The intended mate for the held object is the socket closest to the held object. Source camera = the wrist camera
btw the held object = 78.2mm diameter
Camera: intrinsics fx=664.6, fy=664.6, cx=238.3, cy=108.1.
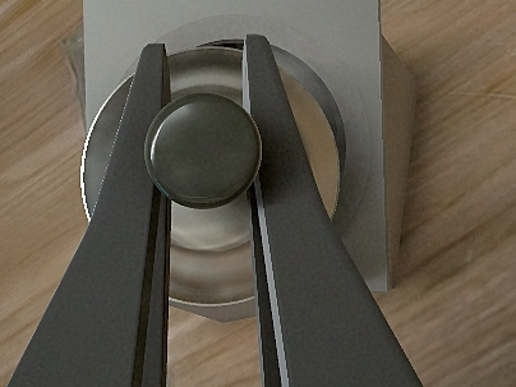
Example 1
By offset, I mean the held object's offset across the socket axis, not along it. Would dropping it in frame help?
No

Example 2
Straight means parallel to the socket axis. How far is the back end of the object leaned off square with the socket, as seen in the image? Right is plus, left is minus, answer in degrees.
-2°

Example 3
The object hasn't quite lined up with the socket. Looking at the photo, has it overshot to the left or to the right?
It has overshot to the left.

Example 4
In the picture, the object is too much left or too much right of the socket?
Too much left

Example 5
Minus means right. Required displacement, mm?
-9.9 mm

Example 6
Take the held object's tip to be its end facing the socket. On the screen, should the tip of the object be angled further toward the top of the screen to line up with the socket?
Yes
